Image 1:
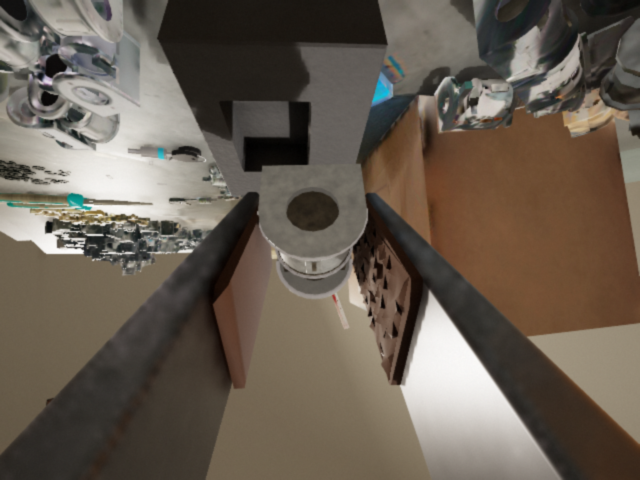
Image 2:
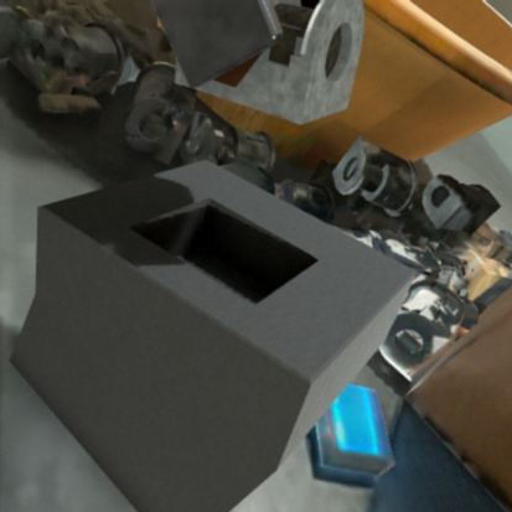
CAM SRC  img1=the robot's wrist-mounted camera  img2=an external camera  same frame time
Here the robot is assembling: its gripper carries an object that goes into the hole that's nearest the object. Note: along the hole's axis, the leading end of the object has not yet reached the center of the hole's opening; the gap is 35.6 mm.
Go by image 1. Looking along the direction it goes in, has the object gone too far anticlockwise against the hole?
Yes
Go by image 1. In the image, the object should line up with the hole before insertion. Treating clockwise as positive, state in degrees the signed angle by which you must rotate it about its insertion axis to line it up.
+3°
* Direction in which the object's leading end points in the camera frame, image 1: [-0.03, -0.88, 0.47]
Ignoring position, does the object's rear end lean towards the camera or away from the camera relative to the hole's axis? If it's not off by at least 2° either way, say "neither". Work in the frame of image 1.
Towards
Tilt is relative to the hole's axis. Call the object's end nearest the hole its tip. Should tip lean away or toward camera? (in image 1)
toward
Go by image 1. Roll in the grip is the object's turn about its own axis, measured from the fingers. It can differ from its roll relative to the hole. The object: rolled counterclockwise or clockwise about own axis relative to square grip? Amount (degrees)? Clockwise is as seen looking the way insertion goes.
Counterclockwise, 2°
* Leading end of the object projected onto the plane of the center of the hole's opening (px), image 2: (235, 213)
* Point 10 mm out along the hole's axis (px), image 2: (236, 211)
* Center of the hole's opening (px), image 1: (271, 142)
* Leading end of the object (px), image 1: (312, 202)
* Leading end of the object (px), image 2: (264, 96)
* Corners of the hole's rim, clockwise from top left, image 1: (218, 100), (311, 101), (309, 171), (242, 171)
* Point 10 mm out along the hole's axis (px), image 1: (271, 161)
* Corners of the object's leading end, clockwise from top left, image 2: (174, 83), (236, 74), (347, 108), (300, 125)
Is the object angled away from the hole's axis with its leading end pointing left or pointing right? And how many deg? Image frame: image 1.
Right, 1°
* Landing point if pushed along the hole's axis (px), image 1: (309, 125)
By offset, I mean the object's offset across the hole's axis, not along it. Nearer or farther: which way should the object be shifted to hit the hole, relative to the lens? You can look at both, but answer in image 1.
Farther
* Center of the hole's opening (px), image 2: (228, 244)
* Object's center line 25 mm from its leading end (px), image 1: (314, 270)
